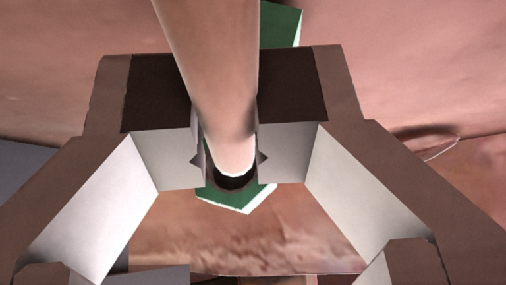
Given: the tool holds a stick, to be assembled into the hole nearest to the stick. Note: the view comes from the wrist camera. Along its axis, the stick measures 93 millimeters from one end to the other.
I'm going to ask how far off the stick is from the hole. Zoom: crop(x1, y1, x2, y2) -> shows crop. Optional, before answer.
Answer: crop(140, 80, 290, 230)
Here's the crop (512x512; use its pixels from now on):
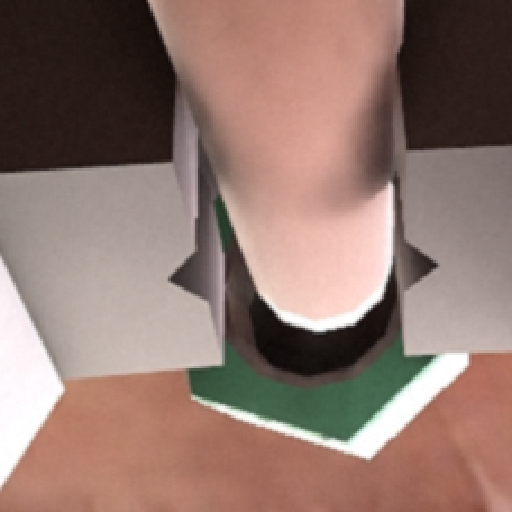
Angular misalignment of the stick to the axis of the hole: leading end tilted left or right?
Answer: Left
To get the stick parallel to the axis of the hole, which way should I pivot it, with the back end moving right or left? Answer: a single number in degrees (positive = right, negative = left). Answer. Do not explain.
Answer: -5
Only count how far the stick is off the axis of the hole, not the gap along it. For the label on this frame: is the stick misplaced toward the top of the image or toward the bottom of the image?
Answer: Bottom
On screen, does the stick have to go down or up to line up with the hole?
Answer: Up
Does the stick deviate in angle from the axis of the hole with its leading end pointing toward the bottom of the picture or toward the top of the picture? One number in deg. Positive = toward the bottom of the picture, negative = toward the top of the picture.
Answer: -5
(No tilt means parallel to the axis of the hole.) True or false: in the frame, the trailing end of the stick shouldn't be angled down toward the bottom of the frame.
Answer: True
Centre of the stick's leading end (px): x=322, y=259
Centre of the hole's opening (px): x=311, y=285
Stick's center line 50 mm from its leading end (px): x=287, y=133
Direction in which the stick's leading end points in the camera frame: [-0.02, 0.15, 0.99]
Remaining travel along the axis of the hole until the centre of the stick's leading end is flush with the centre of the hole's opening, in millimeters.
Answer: Can't tell exactly when looking along the axis: roughly 11 to 24 mm. A side view would help.
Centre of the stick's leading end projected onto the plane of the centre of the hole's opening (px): x=343, y=296
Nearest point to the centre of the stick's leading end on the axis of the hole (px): x=284, y=246
